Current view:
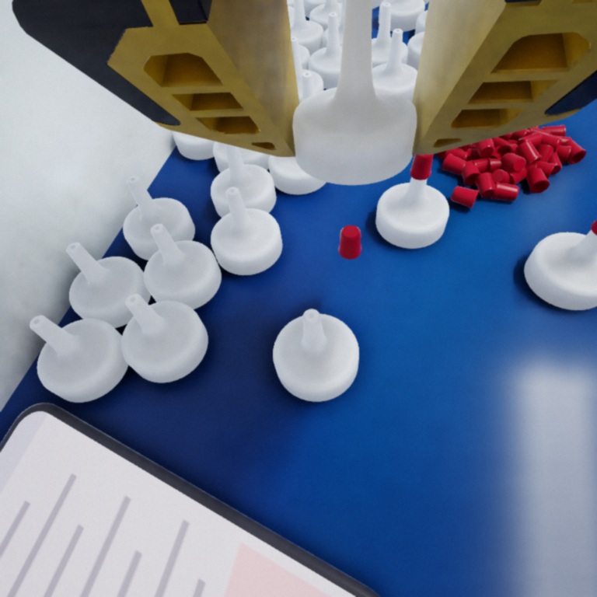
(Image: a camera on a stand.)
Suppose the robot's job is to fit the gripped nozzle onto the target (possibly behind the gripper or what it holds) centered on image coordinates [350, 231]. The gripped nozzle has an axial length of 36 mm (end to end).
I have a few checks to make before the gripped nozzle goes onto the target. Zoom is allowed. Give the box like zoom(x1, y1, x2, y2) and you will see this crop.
zoom(200, 60, 500, 360)
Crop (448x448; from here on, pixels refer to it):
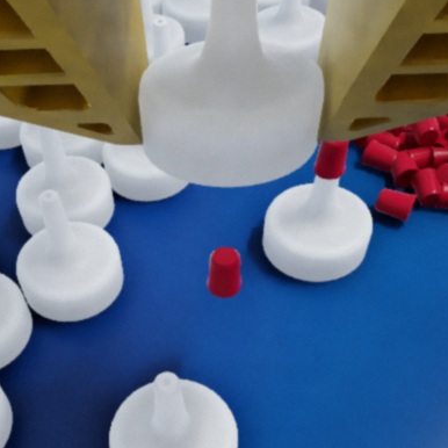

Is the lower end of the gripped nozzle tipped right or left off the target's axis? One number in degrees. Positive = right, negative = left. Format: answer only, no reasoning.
0

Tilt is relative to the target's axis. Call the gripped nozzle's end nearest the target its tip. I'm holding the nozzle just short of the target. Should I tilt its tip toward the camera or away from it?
Away from the camera.

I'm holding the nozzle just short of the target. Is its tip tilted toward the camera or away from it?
Toward the camera.

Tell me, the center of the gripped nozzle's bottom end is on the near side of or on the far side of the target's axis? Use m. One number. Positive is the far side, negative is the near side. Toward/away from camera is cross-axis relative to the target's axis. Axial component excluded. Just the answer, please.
-0.0015

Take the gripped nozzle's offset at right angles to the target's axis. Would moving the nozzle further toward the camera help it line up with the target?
No
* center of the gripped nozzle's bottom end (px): [228, 136]
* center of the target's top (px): [225, 255]
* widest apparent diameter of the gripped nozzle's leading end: 176 px
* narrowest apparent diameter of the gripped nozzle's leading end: 93 px
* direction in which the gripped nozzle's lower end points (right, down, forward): [0.07, 0.65, 0.76]
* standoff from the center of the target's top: 0.0340 m
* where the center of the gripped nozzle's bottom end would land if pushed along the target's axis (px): [224, 260]
